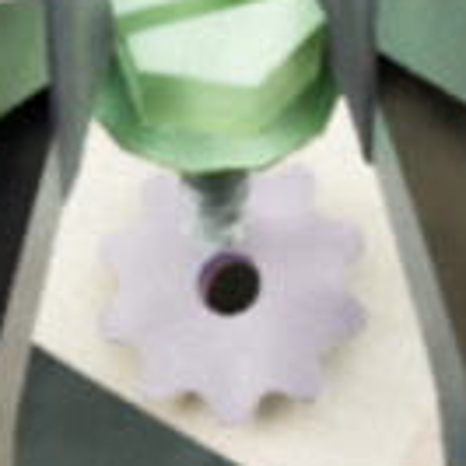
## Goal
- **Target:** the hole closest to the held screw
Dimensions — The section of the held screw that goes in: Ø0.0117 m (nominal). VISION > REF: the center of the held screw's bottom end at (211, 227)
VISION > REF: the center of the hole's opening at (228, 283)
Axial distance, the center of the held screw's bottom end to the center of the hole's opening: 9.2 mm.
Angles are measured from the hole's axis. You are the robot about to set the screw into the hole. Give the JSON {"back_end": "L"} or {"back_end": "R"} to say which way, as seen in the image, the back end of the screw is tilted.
{"back_end": "R"}
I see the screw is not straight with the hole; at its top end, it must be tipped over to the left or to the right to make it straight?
It must be tipped to the left.
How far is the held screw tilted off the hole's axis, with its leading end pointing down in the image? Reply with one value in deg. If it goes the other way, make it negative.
+15
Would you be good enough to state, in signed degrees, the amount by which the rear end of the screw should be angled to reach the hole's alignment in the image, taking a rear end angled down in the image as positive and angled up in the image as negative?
+15°
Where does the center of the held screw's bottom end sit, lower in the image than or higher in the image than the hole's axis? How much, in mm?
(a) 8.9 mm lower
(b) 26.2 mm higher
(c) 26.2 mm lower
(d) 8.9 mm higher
d
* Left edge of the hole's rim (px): (196, 284)
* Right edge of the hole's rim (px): (260, 282)
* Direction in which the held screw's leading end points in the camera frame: [0.04, 0.58, 0.82]
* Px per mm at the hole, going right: 5.3
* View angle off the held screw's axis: 28 deg
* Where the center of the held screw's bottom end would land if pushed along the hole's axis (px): (218, 237)
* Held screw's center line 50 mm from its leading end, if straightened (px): (151, 137)
